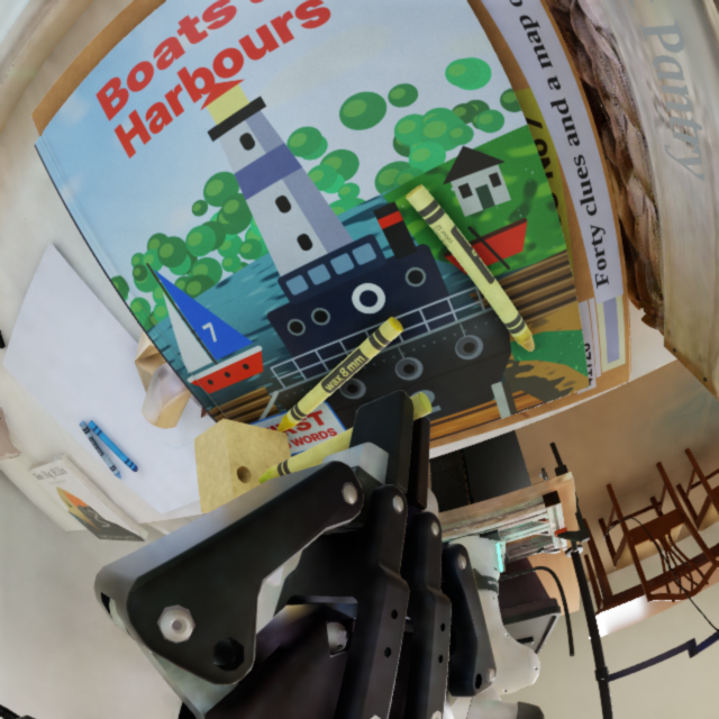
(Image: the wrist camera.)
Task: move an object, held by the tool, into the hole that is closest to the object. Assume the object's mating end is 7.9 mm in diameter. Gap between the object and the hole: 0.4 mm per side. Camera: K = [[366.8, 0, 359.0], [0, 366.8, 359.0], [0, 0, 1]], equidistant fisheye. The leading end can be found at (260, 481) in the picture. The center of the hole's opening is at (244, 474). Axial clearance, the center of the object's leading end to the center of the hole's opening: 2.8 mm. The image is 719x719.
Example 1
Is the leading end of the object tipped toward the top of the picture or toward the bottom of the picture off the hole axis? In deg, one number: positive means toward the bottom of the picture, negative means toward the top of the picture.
-1

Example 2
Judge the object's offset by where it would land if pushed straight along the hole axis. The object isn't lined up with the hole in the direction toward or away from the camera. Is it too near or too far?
Too far

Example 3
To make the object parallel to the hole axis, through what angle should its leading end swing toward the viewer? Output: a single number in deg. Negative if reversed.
1

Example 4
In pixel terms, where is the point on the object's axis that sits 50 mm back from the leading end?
(338, 445)

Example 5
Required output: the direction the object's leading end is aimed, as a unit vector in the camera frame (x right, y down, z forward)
[-0.78, 0.48, 0.41]

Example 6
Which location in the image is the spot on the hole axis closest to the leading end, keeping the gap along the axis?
(247, 472)

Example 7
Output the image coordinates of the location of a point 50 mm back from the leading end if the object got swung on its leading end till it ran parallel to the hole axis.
(338, 444)
